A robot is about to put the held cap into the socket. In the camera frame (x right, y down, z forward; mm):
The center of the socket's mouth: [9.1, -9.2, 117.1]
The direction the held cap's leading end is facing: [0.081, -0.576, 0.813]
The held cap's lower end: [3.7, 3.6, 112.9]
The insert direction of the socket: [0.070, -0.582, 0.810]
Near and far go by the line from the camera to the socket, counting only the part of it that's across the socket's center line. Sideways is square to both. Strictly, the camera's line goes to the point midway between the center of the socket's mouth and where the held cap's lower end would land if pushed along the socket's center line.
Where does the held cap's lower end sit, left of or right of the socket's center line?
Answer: left

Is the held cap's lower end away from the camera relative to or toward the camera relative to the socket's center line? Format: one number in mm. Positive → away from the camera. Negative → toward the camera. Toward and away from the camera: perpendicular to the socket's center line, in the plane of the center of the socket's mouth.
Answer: 8

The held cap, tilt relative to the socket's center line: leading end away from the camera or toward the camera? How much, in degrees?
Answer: away, 0.4 deg

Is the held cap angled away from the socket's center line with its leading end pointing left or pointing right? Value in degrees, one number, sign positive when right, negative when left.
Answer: 0.6
